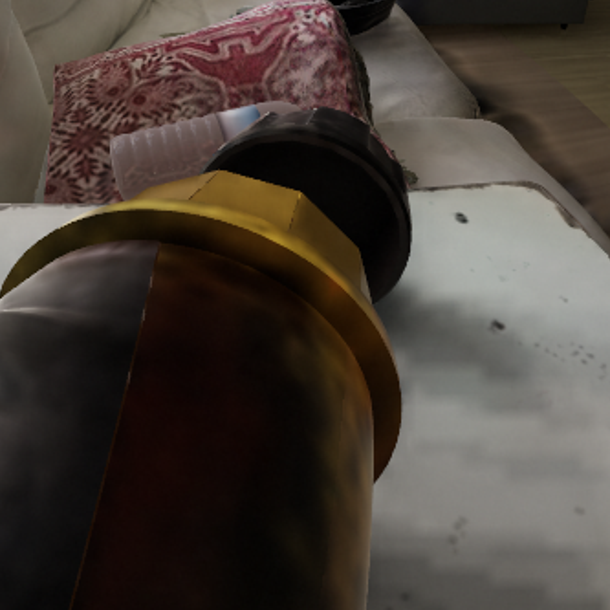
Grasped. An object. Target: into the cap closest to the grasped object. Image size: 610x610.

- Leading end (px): [226, 311]
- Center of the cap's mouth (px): [294, 238]
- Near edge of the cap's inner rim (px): [334, 150]
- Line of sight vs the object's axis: 32 degrees
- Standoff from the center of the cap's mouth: 37.2 mm
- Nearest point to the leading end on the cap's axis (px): [242, 355]
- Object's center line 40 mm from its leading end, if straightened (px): [99, 528]
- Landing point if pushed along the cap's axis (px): [284, 200]

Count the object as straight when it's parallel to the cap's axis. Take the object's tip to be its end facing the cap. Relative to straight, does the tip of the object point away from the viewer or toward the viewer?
away

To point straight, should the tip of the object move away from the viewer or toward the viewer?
toward

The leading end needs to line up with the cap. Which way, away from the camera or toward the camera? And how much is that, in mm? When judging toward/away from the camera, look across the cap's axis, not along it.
Away, 8.1 mm

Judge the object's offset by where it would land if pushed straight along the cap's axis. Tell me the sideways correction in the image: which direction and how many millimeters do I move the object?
Right, 5.5 mm

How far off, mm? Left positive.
5.5 mm

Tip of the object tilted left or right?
Left
